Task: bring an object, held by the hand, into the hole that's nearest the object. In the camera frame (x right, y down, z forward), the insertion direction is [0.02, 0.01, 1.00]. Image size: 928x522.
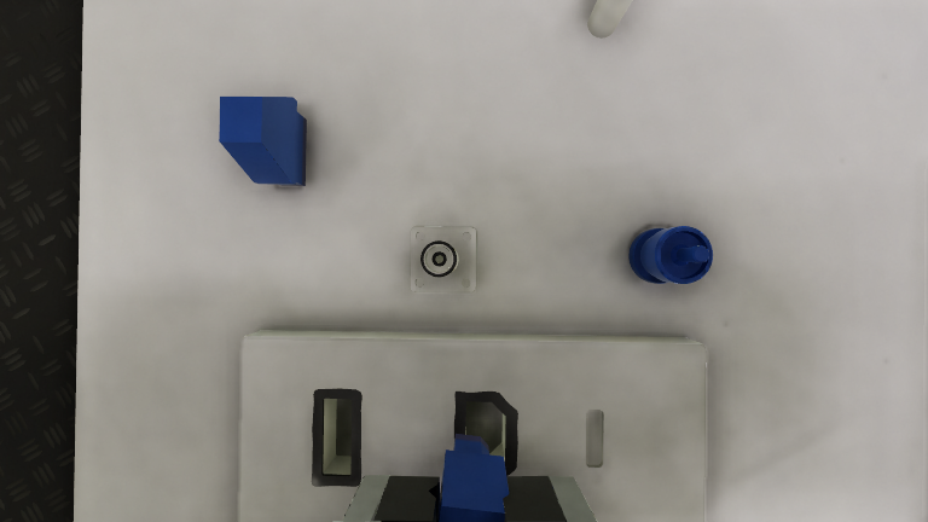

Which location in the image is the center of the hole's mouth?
(485, 439)

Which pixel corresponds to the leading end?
(468, 468)

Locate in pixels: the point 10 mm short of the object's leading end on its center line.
(468, 499)

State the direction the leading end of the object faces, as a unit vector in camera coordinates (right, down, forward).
[0.00, -0.13, 0.99]

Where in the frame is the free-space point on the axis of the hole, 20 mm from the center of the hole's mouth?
(489, 482)

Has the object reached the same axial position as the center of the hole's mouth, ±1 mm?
no

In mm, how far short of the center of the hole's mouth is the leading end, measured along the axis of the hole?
6.9 mm

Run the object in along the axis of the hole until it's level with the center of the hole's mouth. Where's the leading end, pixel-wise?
(468, 454)

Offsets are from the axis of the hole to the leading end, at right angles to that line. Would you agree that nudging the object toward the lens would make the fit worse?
No

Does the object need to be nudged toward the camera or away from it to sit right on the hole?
Toward it

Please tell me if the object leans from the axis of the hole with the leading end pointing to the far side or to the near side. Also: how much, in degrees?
8° to the near side

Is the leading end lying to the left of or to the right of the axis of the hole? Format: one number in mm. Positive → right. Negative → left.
-4.4

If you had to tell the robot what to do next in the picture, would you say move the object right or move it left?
I'd say move it right.
